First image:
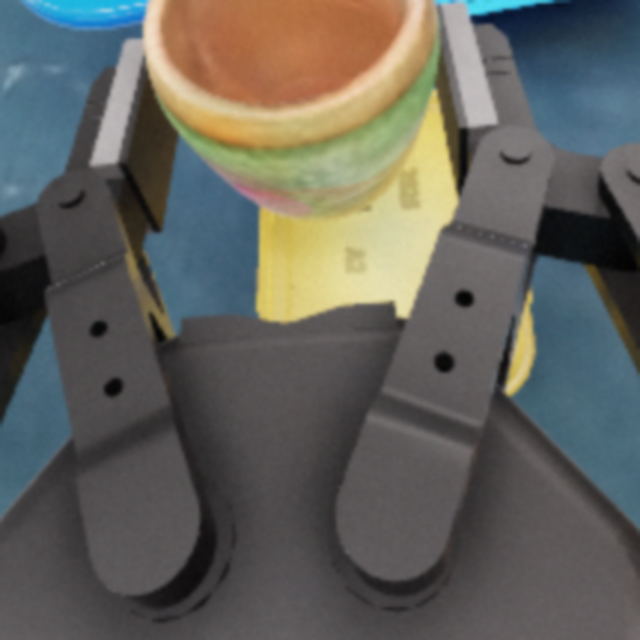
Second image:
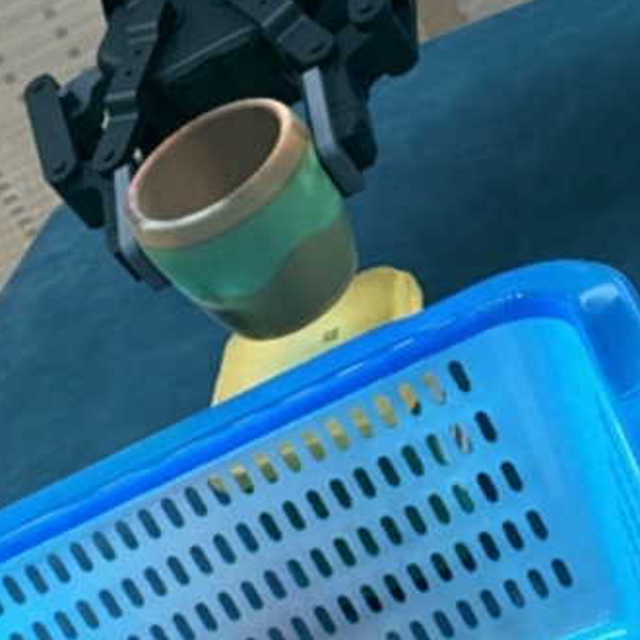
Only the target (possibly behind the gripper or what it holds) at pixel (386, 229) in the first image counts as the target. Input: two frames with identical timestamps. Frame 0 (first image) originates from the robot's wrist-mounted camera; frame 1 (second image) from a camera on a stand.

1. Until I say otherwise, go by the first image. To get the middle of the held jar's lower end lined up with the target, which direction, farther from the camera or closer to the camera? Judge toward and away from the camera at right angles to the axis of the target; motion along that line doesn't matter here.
closer
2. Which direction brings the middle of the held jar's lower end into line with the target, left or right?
right
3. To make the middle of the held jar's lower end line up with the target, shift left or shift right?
right
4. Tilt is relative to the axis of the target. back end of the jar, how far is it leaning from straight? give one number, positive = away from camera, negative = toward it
+8°
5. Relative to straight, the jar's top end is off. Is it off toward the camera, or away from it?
away
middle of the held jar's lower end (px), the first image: [320, 143]
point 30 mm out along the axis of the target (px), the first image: [378, 193]
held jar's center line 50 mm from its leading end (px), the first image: [284, 8]
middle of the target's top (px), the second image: [302, 357]
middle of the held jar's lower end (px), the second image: [294, 290]
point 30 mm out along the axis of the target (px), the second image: [257, 283]
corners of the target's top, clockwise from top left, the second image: [227, 328], [398, 254], [391, 391], [197, 468]
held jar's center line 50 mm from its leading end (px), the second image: [211, 168]
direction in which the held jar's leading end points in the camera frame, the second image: [0.48, 0.67, 0.57]
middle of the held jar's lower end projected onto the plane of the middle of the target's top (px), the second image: [339, 365]
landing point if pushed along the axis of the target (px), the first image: [335, 183]
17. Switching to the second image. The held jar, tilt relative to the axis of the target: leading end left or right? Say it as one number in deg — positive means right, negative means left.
3
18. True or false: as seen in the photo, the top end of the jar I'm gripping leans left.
True
